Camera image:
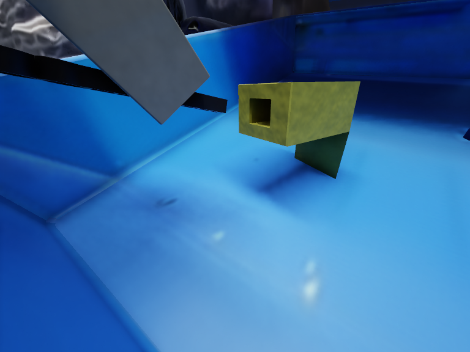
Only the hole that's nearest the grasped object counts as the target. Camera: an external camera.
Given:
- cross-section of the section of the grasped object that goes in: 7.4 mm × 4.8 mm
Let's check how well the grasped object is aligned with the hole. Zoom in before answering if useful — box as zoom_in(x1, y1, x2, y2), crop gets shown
zoom_in(170, 50, 290, 170)
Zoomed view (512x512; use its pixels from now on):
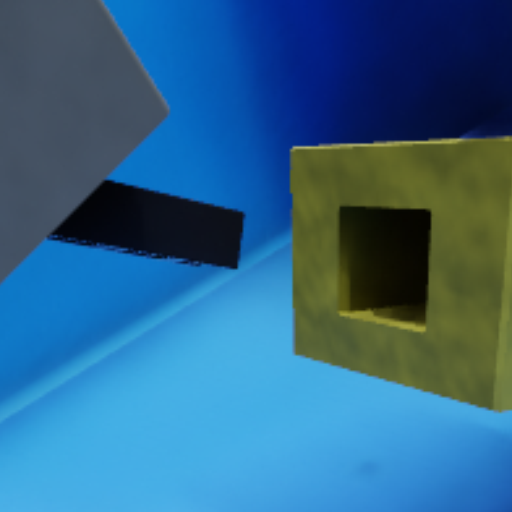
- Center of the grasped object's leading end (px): (219, 240)
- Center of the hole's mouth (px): (380, 266)
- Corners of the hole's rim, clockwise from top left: (338, 205), (432, 209), (425, 332), (337, 314)
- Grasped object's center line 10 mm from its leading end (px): (116, 219)
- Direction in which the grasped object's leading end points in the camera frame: [0.81, -0.03, 0.59]
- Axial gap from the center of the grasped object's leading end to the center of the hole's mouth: 13.2 mm
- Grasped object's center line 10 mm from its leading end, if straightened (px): (115, 248)
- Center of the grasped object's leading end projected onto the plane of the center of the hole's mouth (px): (336, 231)
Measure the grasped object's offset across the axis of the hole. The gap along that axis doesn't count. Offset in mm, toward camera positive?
-6.4 mm
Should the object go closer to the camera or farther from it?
Closer
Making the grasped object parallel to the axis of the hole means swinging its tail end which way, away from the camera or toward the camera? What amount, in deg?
2° away
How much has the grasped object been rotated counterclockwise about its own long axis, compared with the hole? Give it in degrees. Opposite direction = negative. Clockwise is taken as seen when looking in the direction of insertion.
3
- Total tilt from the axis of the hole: 13°
